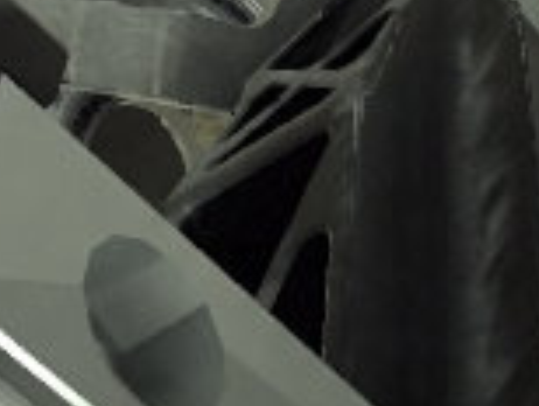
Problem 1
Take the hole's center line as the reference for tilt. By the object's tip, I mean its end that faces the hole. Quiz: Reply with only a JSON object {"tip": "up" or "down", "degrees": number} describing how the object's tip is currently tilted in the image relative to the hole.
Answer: {"tip": "up", "degrees": 8}
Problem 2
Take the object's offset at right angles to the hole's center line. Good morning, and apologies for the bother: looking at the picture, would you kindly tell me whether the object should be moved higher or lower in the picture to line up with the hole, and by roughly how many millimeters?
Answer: Lower, by 2.3 mm
